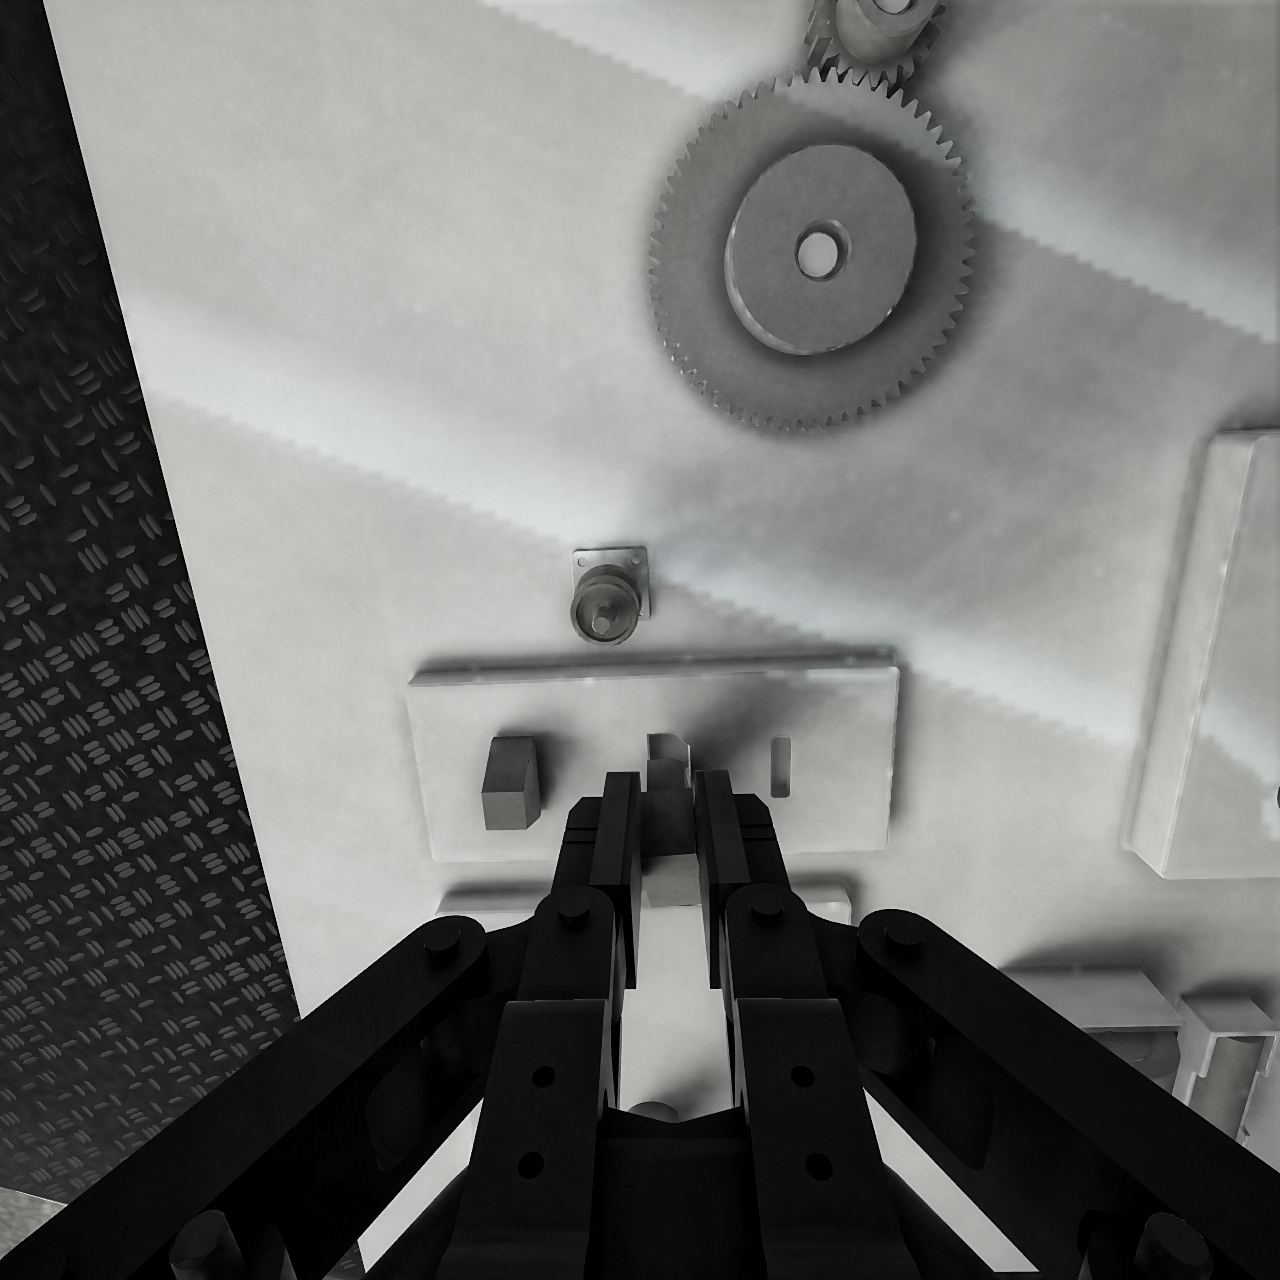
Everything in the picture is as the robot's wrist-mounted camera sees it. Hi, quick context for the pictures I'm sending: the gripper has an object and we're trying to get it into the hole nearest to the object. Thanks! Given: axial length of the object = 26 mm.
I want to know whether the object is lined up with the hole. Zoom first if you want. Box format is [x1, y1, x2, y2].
[540, 670, 770, 900]
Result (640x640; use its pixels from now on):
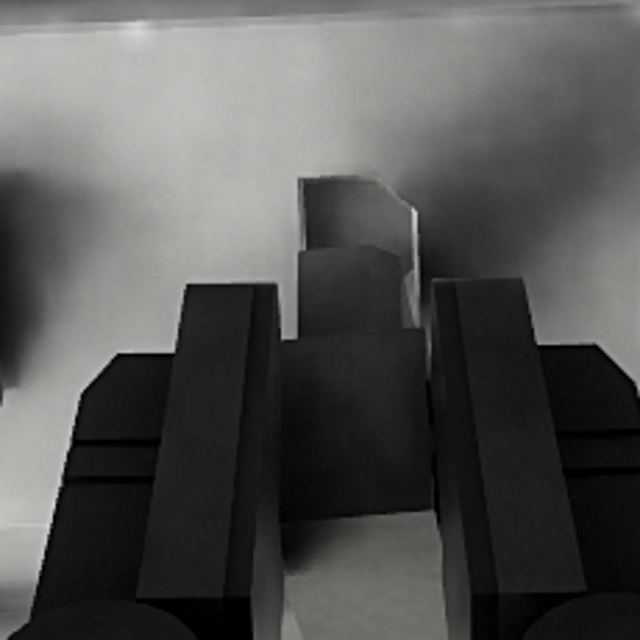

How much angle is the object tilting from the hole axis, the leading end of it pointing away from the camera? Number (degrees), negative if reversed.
-25

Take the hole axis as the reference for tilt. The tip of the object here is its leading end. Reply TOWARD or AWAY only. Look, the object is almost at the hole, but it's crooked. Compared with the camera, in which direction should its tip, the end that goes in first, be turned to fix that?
AWAY

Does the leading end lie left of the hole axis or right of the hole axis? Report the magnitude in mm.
0 mm

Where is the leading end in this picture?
(361, 305)

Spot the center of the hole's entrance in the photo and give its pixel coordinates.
(360, 272)

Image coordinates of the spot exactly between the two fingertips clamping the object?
(358, 441)

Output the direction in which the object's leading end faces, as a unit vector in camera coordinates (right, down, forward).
[0.01, -0.68, 0.73]

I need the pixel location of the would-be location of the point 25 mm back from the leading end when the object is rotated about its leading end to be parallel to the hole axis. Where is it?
(367, 478)

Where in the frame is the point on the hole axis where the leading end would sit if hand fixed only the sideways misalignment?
(361, 308)

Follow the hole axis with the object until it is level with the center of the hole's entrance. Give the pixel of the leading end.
(359, 270)
